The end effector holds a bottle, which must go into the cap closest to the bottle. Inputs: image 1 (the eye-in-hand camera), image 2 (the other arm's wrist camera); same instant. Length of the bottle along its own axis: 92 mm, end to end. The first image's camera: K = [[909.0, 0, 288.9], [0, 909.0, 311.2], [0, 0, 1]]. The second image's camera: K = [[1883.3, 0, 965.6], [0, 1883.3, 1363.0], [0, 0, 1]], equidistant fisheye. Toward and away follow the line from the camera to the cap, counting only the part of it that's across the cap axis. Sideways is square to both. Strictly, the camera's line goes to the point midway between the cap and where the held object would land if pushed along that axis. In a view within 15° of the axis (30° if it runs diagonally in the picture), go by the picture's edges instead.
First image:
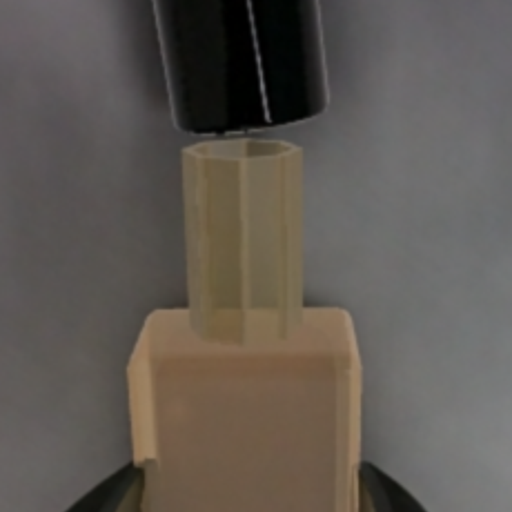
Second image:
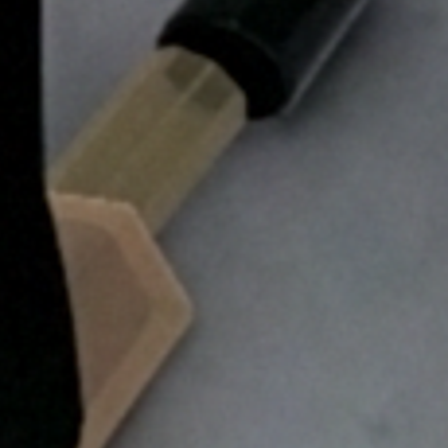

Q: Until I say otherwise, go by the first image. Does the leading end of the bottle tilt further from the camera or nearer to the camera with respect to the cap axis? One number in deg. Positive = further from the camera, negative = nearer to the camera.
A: 0.0
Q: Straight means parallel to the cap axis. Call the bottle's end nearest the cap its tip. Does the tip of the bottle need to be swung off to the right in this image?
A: No.
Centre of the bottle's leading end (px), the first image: (242,148)
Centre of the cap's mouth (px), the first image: (252,119)
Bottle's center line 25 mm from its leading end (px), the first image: (246,317)
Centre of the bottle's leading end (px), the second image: (196,88)
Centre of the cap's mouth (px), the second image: (222,71)
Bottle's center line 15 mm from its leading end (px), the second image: (129,168)
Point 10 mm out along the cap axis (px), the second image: (186,124)
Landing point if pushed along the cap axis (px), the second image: (209,69)
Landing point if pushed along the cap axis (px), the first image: (238,122)
